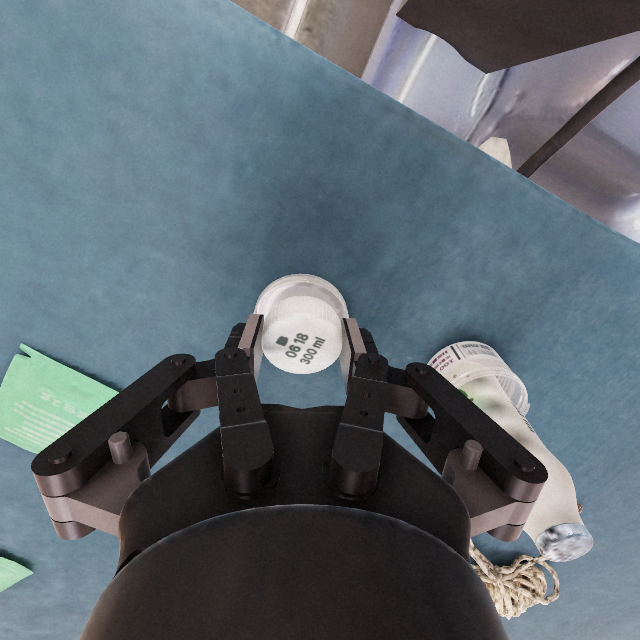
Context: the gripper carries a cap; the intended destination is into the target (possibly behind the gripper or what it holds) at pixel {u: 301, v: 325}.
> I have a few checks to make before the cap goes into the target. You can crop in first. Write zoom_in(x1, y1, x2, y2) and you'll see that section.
zoom_in(230, 170, 480, 420)
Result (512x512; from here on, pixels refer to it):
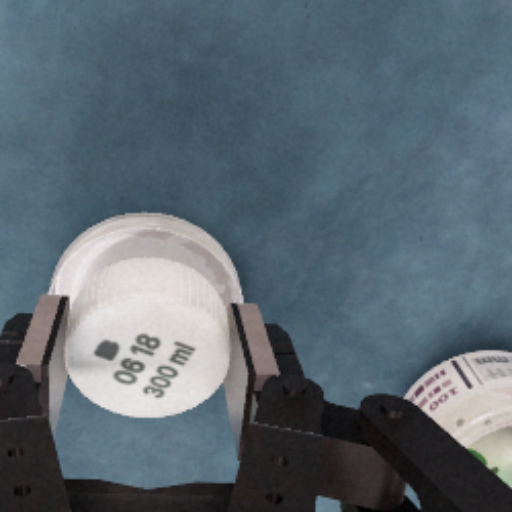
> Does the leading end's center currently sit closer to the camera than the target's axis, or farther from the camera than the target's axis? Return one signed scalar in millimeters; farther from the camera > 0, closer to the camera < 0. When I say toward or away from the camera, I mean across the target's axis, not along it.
-15.4
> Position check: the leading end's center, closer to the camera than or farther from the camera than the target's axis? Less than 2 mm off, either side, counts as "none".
closer
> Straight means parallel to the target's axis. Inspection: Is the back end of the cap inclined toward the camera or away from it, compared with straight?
The back end is inclined 9° away from the camera.
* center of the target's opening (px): (145, 318)
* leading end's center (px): (148, 318)
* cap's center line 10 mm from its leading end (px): (147, 343)
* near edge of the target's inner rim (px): (147, 229)
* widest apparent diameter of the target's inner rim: 192 px
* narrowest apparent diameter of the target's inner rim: 166 px
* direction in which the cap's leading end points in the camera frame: [-0.02, -0.62, 0.79]
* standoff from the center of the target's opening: 26.7 mm
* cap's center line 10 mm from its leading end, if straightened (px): (148, 338)
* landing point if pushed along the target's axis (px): (149, 272)
